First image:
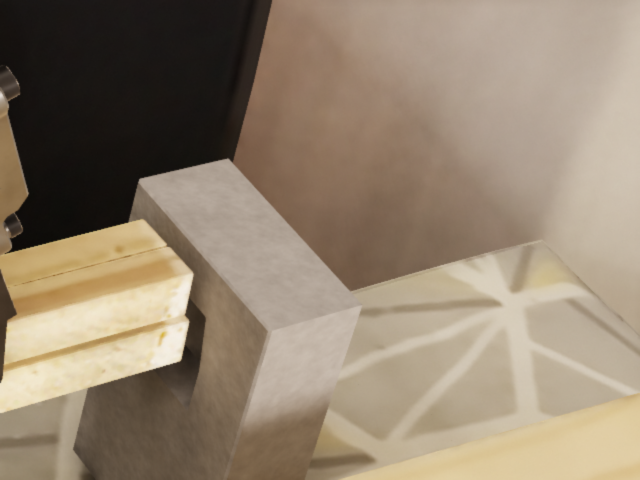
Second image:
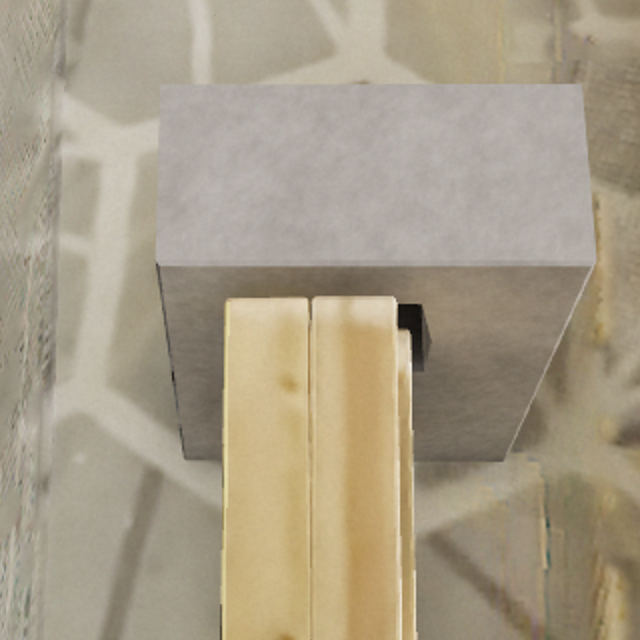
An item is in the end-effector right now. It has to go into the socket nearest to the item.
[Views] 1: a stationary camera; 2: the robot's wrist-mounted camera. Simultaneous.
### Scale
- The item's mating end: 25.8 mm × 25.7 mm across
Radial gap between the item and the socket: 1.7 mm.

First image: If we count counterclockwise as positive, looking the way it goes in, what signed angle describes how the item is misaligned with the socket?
3°
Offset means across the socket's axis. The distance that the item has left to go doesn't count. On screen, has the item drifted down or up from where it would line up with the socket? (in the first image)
Up
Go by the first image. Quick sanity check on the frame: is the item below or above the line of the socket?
Above
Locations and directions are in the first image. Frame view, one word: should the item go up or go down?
down
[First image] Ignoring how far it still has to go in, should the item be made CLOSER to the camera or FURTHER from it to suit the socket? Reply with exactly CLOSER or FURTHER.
FURTHER
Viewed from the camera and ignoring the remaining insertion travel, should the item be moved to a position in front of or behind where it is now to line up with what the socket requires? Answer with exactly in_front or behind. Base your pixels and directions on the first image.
behind
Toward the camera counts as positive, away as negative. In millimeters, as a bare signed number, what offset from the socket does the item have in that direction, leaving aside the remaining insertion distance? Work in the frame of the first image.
7.6
